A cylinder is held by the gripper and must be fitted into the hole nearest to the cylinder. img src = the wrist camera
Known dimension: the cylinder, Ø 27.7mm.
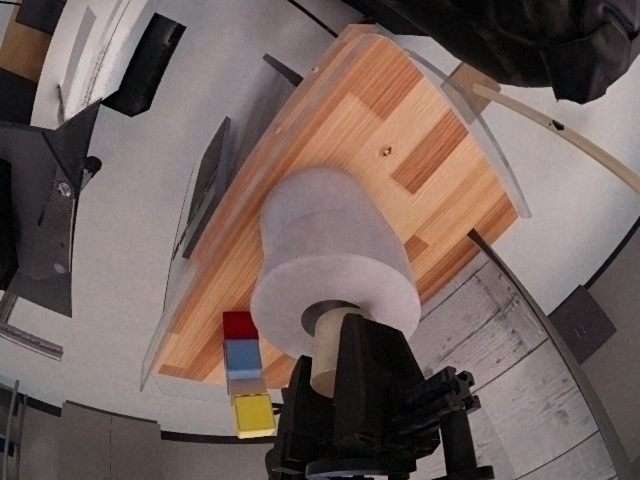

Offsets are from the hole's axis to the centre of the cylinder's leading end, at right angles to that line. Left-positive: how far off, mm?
-5 mm

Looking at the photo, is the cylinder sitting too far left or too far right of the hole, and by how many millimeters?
Too far right, 5 mm

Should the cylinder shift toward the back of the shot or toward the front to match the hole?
Toward the front

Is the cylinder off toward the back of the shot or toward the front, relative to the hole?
Toward the back
